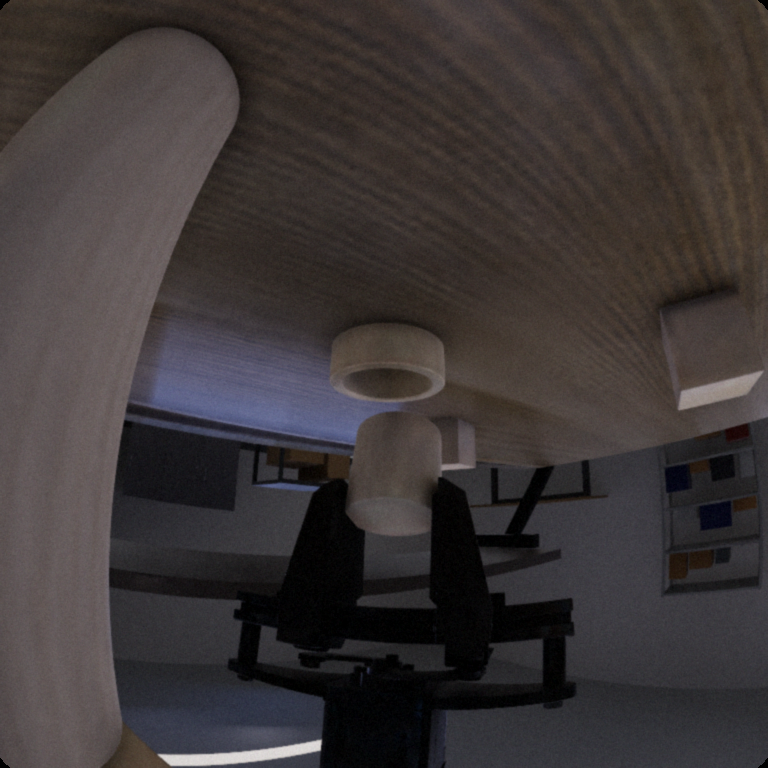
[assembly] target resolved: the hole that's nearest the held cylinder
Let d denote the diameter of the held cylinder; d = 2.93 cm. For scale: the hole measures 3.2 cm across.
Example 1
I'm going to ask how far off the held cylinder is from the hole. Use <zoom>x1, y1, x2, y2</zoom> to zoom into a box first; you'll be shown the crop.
<zoom>230, 310, 490, 570</zoom>
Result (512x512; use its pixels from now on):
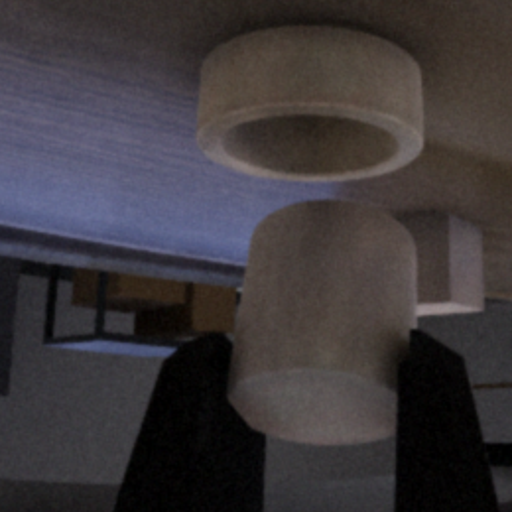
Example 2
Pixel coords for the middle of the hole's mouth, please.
x=309, y=149
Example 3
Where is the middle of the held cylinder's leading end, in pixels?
x=332, y=251
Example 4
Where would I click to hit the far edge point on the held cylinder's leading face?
x=328, y=295
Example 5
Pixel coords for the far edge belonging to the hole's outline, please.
x=310, y=176
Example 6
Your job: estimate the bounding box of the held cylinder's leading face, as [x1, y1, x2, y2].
[250, 198, 416, 296]
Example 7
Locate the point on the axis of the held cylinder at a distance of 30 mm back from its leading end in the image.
x=320, y=408
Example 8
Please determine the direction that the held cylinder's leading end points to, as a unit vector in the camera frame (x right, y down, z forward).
[0.09, -0.72, 0.69]
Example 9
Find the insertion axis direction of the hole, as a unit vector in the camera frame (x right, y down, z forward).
[0.03, -0.94, 0.34]
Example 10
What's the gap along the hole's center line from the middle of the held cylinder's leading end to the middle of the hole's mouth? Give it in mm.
19.0 mm
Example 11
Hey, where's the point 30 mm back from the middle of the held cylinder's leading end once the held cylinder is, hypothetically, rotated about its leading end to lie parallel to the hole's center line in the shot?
x=329, y=423
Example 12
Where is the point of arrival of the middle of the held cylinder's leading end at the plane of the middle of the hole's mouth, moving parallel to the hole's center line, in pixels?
x=334, y=150
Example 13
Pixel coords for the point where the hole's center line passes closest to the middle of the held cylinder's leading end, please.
x=306, y=251
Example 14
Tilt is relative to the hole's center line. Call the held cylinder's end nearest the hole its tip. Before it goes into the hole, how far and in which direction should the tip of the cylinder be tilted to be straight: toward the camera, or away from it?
24° toward the camera
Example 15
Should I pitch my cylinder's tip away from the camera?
No.
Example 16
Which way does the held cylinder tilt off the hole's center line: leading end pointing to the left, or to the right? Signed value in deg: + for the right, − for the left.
3
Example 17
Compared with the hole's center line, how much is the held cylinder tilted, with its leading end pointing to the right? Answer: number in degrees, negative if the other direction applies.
3
